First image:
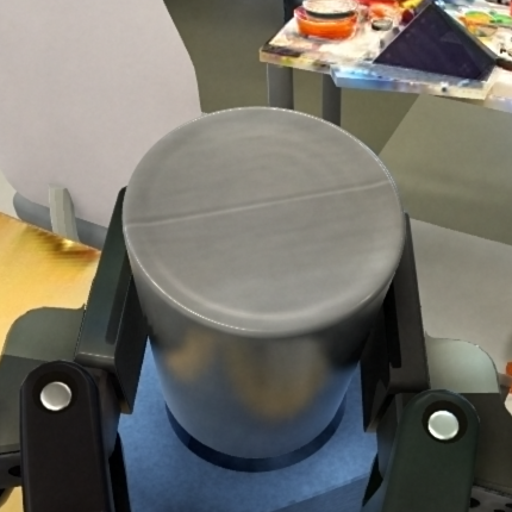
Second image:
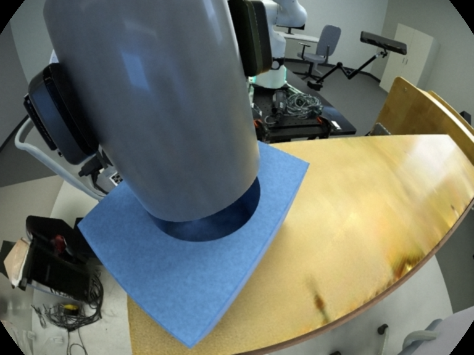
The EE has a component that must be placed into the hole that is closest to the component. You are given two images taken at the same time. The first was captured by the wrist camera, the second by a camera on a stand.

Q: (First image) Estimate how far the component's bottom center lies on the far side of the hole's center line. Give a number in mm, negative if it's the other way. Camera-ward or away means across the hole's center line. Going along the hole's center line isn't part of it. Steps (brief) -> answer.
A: The first image: bottom at [252, 369], hole at [254, 391]
The second image: bottom at [196, 169], hole at [200, 186]
Let g be the gap along the axis, d the offset away from the first image's camera, and s the offset to the right in the first image
s ≈ 0.2 mm
In the first image it looks 5.2 mm out along the axis: 0.57 g + 0.82 d = 5.2
In the second image it looks 5.9 mm out along the axis: 0.62 g - 0.69 d - 0.37 s = 5.9
Solving: g = 9.4 mm, d = -0.2 mm
Final answer: -0.2
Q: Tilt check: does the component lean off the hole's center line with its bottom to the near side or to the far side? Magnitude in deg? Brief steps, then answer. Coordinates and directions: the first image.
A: Bottom at [252, 369]
50 mm back along its center line: [264, 250]
If it were straight, that would be at [231, 200]
The difference has a component of 46.2 px to the near side
At about 3.75 px/mm, that's 46.2 / 3.75 = 12.3 mm
Its tail end leans asin(12.3 / 50) = 14° that way, so its bottom points to the far side
Final answer: 14° to the far side
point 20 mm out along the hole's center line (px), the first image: [247, 340]
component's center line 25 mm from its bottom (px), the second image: [167, 102]
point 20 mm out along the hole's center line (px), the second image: [192, 145]
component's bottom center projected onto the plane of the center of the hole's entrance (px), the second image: [199, 186]
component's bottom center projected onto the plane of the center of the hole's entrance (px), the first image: [255, 392]
